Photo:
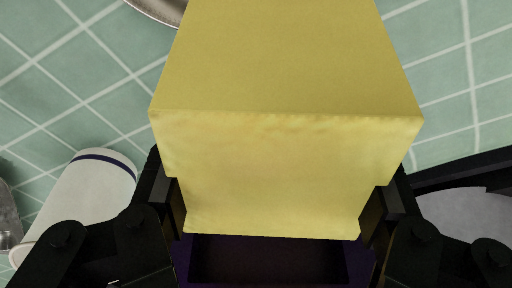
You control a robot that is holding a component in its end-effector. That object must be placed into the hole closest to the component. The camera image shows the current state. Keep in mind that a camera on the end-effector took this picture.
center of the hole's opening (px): (267, 215)
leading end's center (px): (270, 171)
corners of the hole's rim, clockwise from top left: (203, 162), (327, 164), (350, 284), (186, 283)
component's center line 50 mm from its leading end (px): (278, 89)
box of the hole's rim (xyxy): [186, 162, 350, 284]
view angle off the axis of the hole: 30.2 deg
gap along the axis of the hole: 25 mm
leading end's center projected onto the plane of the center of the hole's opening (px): (268, 199)
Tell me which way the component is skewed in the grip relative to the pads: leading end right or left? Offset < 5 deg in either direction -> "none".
none
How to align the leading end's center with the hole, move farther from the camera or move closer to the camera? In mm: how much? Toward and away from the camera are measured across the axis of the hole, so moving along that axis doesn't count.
closer, 9 mm
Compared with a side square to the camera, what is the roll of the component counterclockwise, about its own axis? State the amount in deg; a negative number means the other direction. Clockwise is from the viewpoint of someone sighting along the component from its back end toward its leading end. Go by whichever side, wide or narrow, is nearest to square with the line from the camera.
+4.0
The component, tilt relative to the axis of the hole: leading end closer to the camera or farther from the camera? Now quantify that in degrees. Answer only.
farther, 1.3 deg
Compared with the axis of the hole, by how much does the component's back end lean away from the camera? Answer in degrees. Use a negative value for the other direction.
-1.3
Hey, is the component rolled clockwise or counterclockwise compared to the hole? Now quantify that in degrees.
clockwise, 2.0 deg
